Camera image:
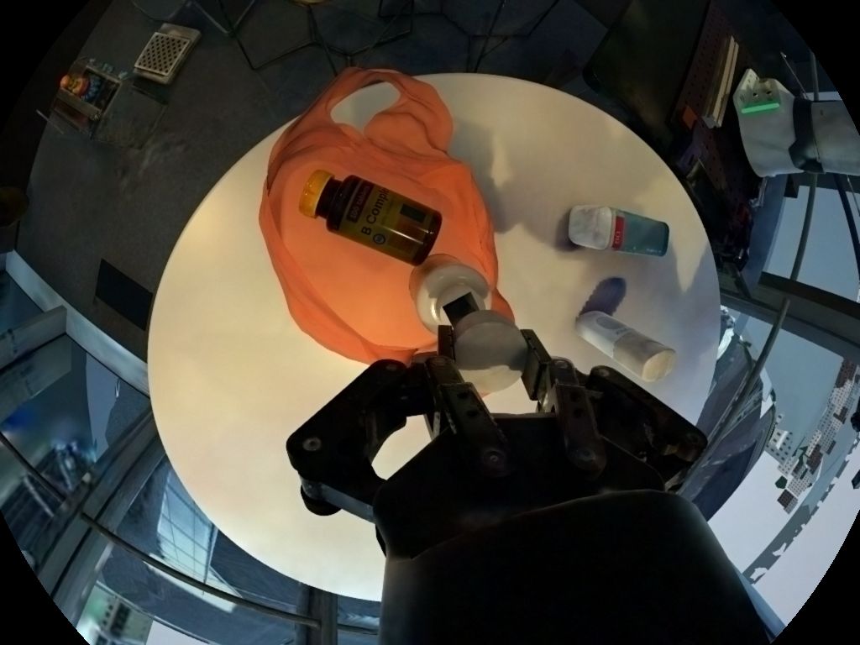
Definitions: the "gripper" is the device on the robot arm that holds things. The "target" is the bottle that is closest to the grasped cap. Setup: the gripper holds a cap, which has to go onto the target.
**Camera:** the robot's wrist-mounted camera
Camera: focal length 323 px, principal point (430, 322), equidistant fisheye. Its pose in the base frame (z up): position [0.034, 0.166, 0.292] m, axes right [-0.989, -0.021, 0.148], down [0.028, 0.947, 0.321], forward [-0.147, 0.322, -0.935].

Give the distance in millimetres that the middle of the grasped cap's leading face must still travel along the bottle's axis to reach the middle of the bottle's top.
43.2 mm
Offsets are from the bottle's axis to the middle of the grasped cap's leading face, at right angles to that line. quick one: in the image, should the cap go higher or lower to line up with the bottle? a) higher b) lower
a
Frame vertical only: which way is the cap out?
Toward the bottom
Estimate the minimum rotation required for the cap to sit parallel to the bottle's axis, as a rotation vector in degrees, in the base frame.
[3, -10, 0]
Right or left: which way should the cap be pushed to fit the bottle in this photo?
It should be pushed to the left.
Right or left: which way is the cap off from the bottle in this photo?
It's off to the right.
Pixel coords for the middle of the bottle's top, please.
(463, 312)
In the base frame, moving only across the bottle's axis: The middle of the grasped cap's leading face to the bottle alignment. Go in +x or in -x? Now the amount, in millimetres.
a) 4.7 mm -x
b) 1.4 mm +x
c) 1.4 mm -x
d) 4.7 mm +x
b
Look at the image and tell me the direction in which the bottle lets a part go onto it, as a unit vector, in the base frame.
[0.00, 0.00, -1.00]
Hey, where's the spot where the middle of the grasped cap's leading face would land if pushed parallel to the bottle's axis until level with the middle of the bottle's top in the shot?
(465, 318)
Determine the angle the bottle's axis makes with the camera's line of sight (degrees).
22 degrees
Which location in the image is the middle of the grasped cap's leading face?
(485, 343)
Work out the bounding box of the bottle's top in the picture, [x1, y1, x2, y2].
[440, 289, 485, 334]
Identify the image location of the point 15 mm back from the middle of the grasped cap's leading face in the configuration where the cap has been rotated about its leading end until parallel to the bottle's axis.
(494, 354)
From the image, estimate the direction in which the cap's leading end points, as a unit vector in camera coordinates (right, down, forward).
[0.02, -0.38, 0.93]
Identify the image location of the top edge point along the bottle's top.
(464, 289)
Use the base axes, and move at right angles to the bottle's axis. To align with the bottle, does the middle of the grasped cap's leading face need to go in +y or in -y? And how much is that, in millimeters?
-y, 3.9 mm
